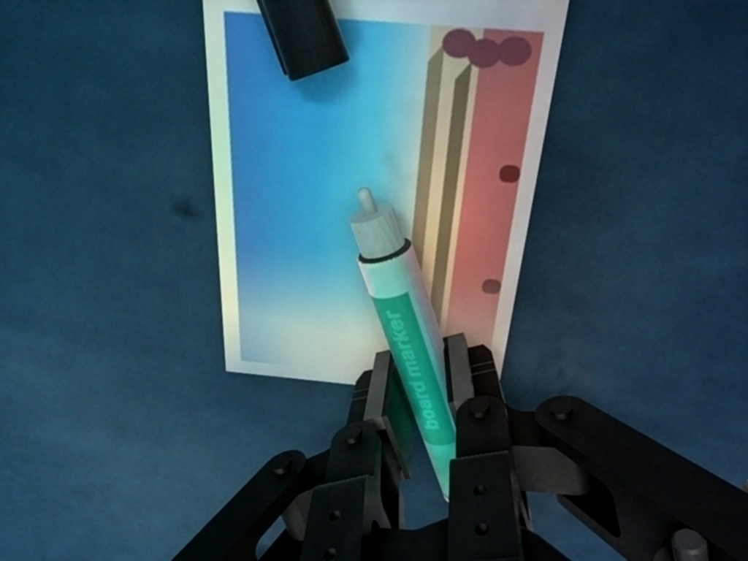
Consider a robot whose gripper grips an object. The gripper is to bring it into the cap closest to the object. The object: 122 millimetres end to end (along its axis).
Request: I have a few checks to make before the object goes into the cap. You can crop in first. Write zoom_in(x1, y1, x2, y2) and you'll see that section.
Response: zoom_in(150, 20, 510, 380)
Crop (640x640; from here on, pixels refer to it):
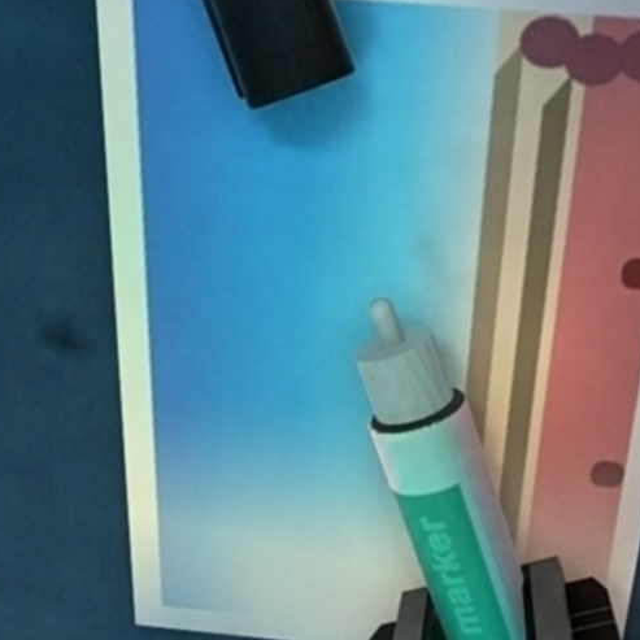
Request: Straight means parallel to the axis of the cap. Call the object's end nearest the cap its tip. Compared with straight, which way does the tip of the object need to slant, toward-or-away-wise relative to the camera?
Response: Away from the camera
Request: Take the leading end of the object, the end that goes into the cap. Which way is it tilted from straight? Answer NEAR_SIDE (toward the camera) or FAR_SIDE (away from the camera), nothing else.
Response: NEAR_SIDE
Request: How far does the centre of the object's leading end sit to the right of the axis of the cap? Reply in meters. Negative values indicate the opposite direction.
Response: 0.0004
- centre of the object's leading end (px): (377, 297)
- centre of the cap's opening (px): (303, 92)
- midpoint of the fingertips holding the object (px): (495, 638)
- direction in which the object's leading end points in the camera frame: [-0.31, -0.86, -0.41]
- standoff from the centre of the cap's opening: 0.0305 m
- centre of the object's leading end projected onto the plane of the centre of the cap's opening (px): (306, 91)
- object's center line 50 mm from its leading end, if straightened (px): (475, 577)
